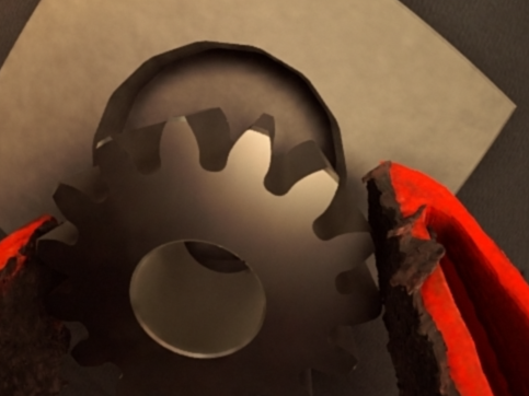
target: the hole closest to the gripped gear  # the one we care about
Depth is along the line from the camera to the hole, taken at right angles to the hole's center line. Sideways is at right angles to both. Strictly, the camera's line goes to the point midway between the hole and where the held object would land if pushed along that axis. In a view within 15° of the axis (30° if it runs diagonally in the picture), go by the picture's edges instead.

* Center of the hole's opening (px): (212, 174)
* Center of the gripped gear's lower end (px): (226, 232)
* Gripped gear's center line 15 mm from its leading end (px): (211, 267)
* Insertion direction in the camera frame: [0.15, -0.07, 0.99]
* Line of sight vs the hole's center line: 15.9°
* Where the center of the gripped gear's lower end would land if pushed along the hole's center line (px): (229, 223)
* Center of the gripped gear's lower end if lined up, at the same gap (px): (208, 180)
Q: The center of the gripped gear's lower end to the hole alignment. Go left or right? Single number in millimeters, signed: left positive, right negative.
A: 6.8
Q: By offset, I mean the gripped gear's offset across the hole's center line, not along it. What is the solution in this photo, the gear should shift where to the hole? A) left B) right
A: A
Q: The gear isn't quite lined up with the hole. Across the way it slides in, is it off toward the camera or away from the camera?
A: away
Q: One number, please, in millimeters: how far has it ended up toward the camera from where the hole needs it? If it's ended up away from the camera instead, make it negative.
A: -6.6 mm
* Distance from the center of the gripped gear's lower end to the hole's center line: 9.5 mm
